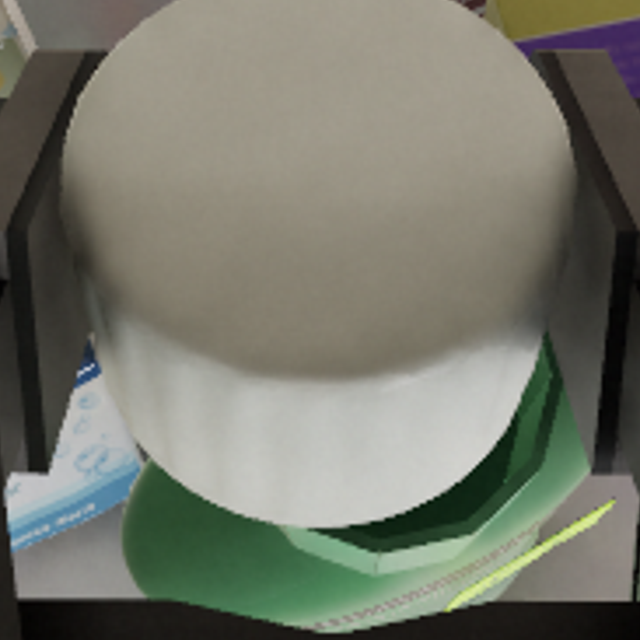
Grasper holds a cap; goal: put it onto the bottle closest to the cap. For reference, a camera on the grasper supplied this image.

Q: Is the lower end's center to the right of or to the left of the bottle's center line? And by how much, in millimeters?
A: 7.2 mm left
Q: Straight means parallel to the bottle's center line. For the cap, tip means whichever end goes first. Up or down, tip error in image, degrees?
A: Down 9°
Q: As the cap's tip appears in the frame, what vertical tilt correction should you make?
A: Tip tilted up
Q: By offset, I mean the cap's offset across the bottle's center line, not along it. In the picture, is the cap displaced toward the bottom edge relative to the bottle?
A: No
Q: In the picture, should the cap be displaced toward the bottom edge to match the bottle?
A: Yes
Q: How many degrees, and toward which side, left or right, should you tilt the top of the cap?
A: 2 degrees, left
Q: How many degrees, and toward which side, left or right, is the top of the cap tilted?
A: 2 degrees, right
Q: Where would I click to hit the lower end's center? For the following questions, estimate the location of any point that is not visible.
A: (315, 318)
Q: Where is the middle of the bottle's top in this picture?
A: (386, 366)
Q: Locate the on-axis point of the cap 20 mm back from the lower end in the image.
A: (319, 226)
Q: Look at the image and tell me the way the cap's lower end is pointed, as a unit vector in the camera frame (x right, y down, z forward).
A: [0.00, 0.59, 0.81]
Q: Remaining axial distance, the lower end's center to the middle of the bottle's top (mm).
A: Unclear when looking along the axis: about 0 to 14 mm. A side view would settle it.
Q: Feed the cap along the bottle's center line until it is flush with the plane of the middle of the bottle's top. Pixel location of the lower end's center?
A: (317, 341)
